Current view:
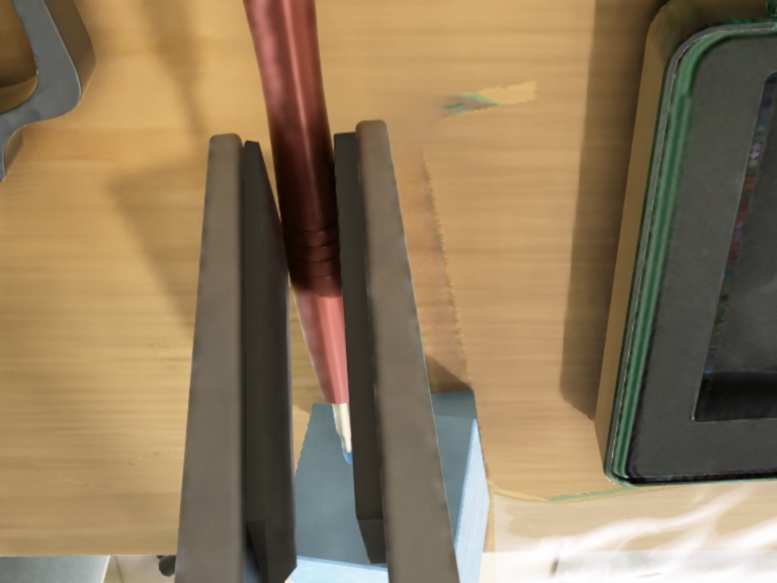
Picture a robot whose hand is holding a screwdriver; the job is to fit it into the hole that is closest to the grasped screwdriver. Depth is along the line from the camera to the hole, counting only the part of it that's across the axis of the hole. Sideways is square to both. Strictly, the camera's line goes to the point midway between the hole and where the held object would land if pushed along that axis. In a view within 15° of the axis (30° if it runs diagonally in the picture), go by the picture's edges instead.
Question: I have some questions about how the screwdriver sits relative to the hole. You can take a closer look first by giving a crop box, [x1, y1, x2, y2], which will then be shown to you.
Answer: [230, 340, 430, 540]
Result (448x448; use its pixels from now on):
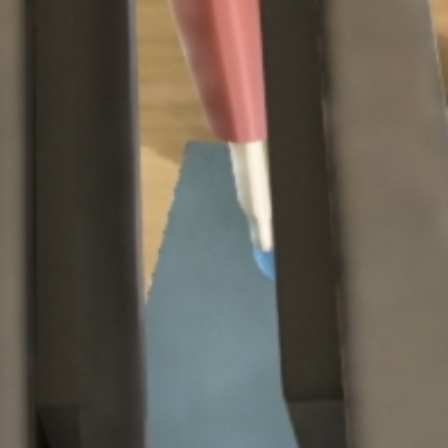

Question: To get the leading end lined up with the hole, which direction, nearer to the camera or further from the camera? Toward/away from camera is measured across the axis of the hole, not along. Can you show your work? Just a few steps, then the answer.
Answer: Leading end at (267, 253), hole at (302, 240)
Gap along the axis ≈ 5.2 mm
Pushed straight in, it lands at (278, 279)
Its miss has a component of 26.1 px nearer to the camera
Scale that way ≈ 10.1 px/mm
Offset = 26.1 / 10.1 = 2.6 mm
Final answer: further

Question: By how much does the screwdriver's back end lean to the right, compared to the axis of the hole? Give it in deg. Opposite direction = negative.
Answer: 9

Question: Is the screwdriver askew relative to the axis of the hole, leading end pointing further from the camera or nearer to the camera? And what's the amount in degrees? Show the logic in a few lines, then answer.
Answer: If it were straight, the screwdriver would be seen about 28° from end-on
It's seen about 36° from end-on
Its back end leans 36 - 28 = 8° further from the camera, so its leading end points nearer to the camera
Final answer: 8 degrees nearer

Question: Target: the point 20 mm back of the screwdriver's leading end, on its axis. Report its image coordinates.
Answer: (245, 107)

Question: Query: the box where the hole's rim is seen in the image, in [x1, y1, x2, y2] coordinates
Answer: [253, 195, 351, 286]

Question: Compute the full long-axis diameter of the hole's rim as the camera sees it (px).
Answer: 101

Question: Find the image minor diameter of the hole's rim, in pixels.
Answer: 89

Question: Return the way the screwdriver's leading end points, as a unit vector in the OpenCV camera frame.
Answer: [0.06, 0.71, 0.70]

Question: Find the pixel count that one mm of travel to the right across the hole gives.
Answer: 11.2
